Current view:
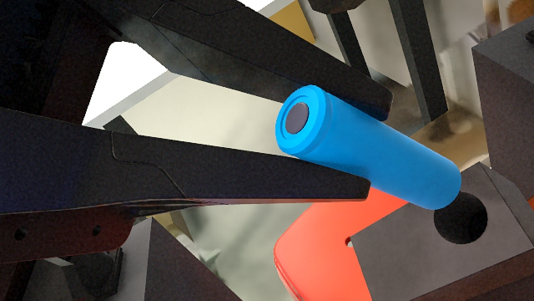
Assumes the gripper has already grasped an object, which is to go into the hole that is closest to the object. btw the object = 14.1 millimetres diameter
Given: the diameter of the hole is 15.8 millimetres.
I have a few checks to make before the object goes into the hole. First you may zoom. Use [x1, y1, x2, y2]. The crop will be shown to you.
[234, 1, 534, 301]
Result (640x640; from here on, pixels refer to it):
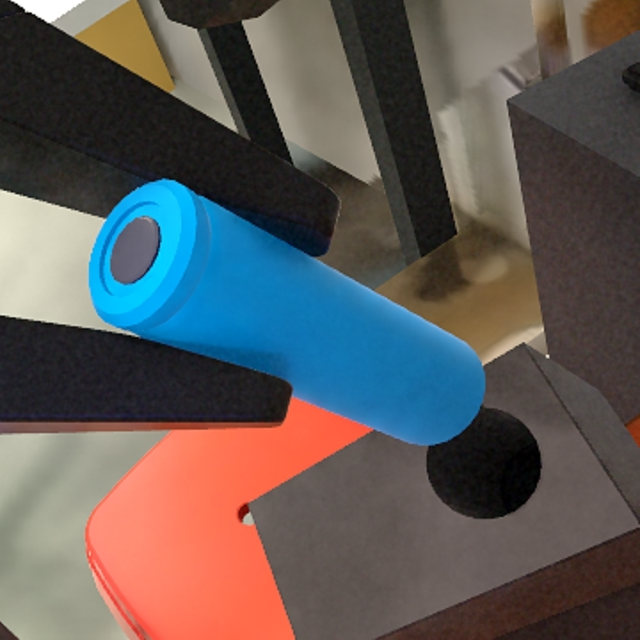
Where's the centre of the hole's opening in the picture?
[480, 462]
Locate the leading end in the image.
[431, 390]
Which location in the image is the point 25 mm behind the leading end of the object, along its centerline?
[305, 330]
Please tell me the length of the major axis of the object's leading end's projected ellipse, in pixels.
116
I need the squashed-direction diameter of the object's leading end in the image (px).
104
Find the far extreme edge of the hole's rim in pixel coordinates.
[430, 439]
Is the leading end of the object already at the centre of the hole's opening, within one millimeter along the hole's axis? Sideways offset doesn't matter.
no
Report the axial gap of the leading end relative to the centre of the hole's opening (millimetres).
22.5
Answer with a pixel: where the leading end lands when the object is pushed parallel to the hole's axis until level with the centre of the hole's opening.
[506, 425]
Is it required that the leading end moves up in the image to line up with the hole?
no
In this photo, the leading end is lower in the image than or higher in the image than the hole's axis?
higher
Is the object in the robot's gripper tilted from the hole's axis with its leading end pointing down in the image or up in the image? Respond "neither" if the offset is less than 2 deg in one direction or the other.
neither
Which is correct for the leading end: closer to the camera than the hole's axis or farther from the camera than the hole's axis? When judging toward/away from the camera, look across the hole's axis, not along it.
closer
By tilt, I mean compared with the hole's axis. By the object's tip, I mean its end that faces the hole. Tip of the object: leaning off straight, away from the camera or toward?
Toward
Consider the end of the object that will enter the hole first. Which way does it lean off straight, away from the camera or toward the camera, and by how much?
Toward the camera, 5°
